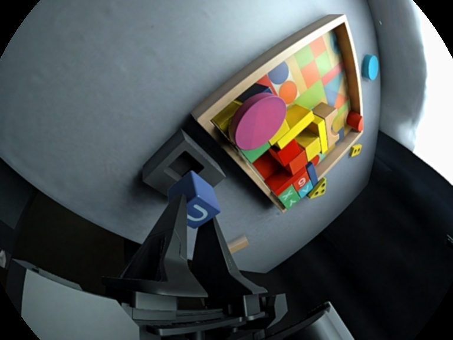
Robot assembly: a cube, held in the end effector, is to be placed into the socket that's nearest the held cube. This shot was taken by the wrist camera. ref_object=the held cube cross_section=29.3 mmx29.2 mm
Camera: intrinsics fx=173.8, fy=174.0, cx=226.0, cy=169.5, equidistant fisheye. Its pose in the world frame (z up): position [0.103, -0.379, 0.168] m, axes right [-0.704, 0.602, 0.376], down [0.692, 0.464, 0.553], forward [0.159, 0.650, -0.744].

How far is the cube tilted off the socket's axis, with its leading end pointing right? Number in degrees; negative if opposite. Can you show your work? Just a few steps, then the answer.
Leading end at (190,188)
20 mm back along its center line: (194,205)
If it were straight, that would be at (196,204)
The difference has a component of 2.2 px left
At about 1.27 px/mm, that's 2.2 / 1.27 = 1.7 mm
Its rear end leans asin(1.7 / 20) = 5° that way, so its leading end points right
=> 5

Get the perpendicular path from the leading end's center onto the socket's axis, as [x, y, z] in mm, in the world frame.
[-1.8, -1.3, 0.0]

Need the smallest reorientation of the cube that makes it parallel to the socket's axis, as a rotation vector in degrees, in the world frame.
[-2, -5, 0]

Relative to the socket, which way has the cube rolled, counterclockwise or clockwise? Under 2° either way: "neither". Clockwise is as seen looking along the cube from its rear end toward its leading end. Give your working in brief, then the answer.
Across its leading end, its midline runs from (178,197) to (202,178)
Matched to the socket, that would run from (178,197) to (202,178)
So it's rolled about 0°
=> neither

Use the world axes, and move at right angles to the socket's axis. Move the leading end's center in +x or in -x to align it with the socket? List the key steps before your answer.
Move right ≈ 0.8 mm, along [-0.83, 0.55, 0.00]
Move away from the camera ≈ -2.1 mm, along [0.55, 0.83, 0.00]
x: 0.8 × -0.83 + -2.1 × 0.55 = -1.8 mm
=> -x

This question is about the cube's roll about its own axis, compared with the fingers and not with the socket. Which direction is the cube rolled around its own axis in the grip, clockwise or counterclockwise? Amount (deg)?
clockwise, 2°

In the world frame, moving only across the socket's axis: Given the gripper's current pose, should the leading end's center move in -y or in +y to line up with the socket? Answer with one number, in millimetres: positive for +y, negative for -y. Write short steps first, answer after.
Move right ≈ 0.8 mm, along [-0.83, 0.55, 0.00]
Move away from the camera ≈ -2.1 mm, along [0.55, 0.83, 0.00]
y: 0.8 × 0.55 + -2.1 × 0.83 = -1.3 mm
=> -1.3

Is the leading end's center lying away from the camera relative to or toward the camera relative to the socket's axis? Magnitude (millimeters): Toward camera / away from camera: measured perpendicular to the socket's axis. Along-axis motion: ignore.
away, 2.1 mm

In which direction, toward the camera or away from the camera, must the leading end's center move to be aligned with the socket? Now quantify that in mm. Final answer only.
toward, 2.1 mm

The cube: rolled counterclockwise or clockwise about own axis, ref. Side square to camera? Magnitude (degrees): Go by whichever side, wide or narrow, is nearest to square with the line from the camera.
counterclockwise, 34°

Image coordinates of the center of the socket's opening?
(184,169)

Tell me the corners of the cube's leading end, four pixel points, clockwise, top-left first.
(166,189), (191,169), (213,186), (189,204)

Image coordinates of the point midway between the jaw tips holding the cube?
(192,204)

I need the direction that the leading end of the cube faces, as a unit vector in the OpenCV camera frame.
[-0.30, -0.60, 0.74]

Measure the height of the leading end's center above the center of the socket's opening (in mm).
26.7 mm

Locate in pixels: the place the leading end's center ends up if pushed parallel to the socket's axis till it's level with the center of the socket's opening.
(184,171)
